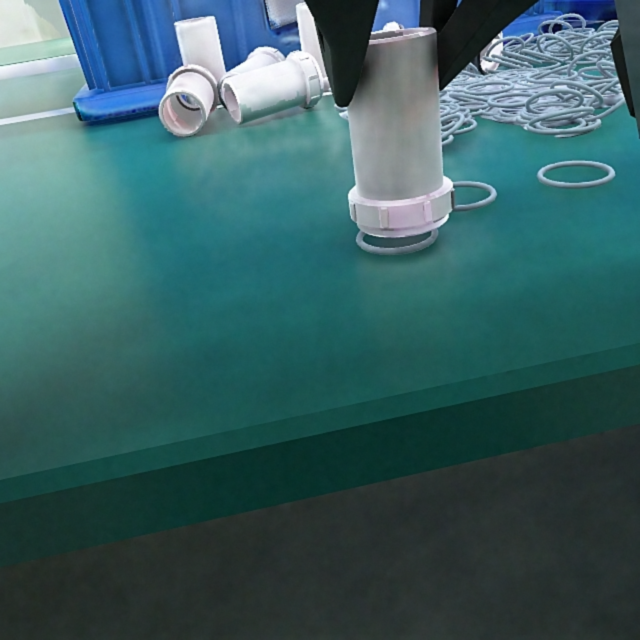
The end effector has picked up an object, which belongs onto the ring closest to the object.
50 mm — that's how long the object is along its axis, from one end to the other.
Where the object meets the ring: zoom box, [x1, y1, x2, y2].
[200, 20, 560, 380]
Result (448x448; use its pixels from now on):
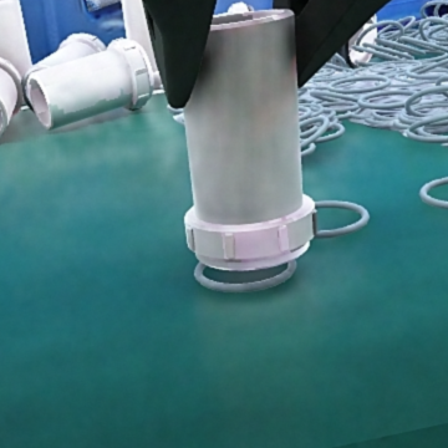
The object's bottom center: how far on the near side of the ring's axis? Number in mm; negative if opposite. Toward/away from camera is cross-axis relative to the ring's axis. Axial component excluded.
-0.5
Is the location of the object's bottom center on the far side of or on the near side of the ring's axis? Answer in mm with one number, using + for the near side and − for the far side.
-0.5
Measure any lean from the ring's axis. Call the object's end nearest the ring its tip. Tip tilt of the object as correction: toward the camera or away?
As correction, the tip should be tilted 2° away from the camera.
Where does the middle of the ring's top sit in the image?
(244, 264)
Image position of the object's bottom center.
(252, 250)
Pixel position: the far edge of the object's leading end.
(250, 232)
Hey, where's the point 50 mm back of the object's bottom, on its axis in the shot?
(233, 20)
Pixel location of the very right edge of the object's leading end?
(309, 244)
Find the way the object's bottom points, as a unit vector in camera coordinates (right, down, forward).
[0.14, 0.87, 0.47]
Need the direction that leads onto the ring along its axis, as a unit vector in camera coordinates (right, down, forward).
[0.13, 0.85, 0.50]
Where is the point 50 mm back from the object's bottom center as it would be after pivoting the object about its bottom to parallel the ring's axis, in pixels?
(235, 21)
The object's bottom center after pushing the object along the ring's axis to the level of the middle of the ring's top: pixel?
(252, 263)
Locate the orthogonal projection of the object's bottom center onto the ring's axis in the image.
(243, 252)
